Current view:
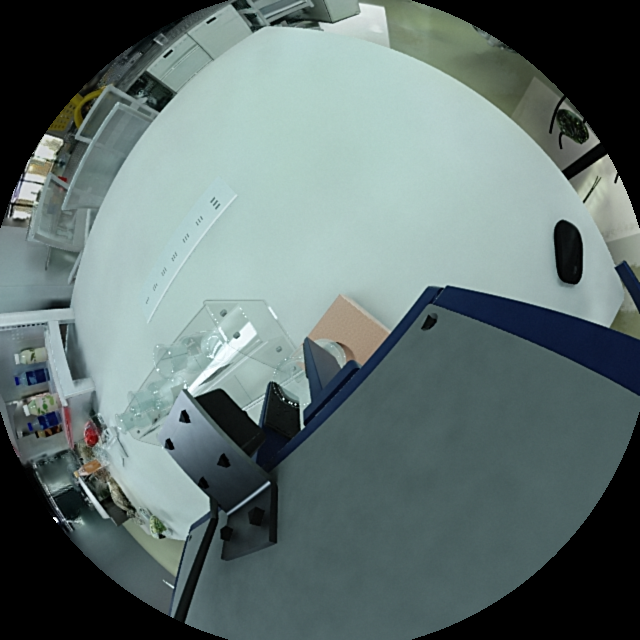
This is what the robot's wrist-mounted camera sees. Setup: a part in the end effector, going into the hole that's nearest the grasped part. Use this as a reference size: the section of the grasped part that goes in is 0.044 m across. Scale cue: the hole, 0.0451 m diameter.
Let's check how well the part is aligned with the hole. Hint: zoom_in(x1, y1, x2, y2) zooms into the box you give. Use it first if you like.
zoom_in(270, 280, 390, 400)
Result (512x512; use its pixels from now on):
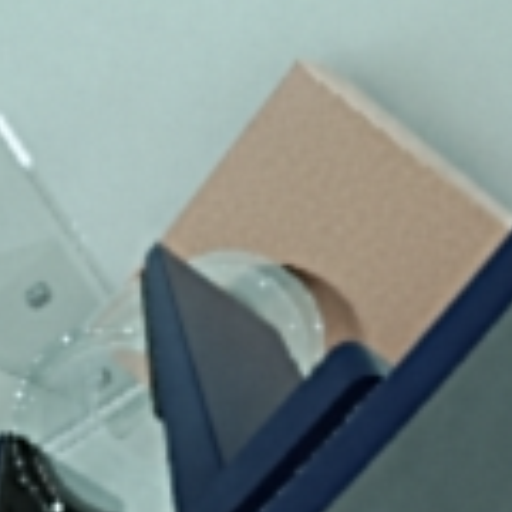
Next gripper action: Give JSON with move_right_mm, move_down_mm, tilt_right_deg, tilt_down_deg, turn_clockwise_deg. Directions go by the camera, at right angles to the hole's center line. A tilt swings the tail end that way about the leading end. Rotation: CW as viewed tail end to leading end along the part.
{"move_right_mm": 6.8, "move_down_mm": 7.1, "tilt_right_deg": -2, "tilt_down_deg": 5, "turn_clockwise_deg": 0}
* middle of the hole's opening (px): x=280, y=350
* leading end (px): x=235, y=341
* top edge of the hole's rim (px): x=281, y=263
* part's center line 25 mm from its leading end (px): x=211, y=360
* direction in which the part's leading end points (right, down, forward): [0.23, 0.00, 0.97]
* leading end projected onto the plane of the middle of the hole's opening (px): x=254, y=322
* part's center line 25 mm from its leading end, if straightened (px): x=206, y=369
